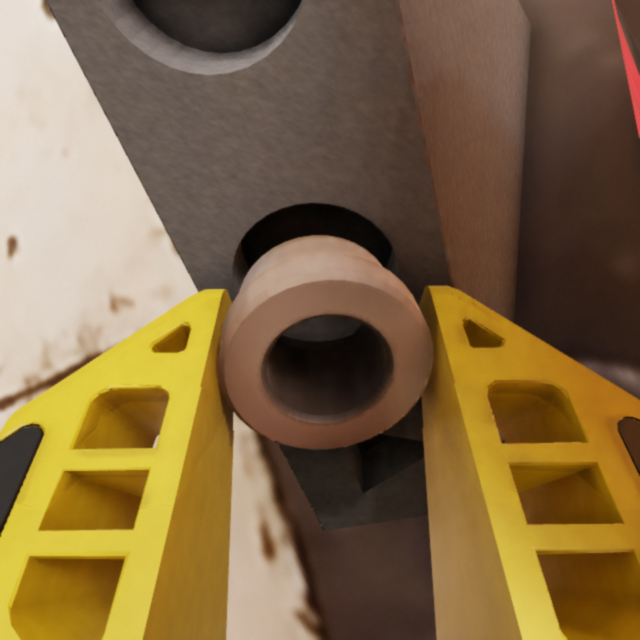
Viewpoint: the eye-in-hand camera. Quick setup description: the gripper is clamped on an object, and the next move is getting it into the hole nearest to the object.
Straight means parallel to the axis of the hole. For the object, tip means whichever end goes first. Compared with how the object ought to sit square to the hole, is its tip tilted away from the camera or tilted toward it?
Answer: Away from the camera

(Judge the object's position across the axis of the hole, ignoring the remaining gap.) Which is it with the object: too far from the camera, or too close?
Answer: Too far from the camera, 1.8 mm.

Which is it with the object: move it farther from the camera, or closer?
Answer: Move it closer to the camera, 1.8 mm.

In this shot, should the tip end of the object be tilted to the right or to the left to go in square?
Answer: It should be tilted to the right.

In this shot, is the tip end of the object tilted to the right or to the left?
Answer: It's tilted to the left.
